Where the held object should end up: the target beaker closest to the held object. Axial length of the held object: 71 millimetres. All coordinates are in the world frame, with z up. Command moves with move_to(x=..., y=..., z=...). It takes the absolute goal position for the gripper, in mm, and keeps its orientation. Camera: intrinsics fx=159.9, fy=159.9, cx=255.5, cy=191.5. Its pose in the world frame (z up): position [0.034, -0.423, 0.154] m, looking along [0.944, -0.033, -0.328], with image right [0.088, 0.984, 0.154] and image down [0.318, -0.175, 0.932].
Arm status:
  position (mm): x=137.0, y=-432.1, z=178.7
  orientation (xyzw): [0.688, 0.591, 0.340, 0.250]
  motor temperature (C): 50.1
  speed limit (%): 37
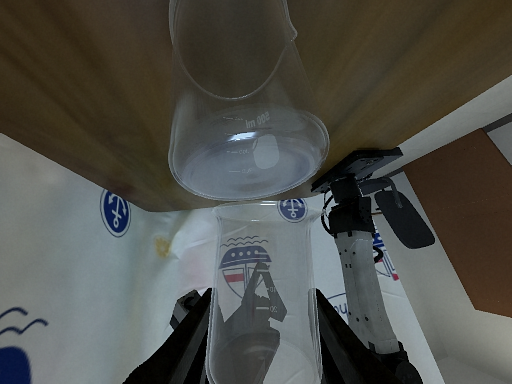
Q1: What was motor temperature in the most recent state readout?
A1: 50.1 C
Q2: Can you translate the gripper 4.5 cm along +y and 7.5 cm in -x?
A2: move_to(x=62.0, y=-387.1, z=178.7)
